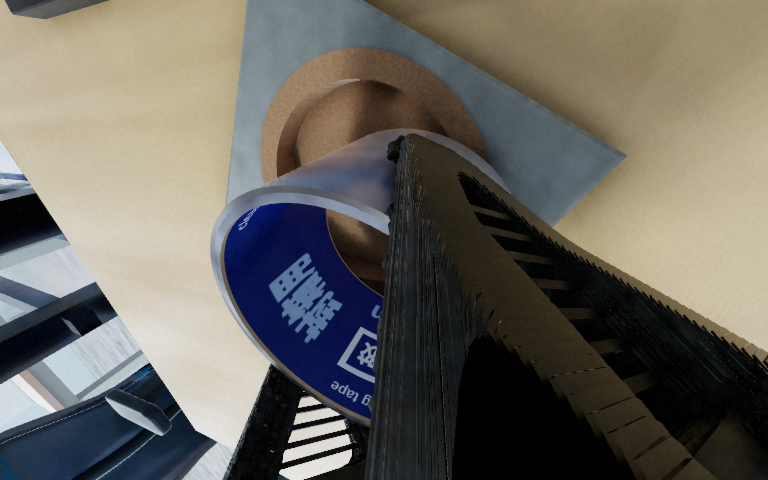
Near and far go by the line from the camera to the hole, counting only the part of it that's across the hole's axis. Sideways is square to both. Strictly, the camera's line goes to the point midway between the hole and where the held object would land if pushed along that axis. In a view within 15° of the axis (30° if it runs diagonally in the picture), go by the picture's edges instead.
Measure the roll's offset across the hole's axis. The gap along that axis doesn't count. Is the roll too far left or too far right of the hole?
right

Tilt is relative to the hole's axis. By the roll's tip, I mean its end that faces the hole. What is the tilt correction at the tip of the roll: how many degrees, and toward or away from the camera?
5° away from the camera
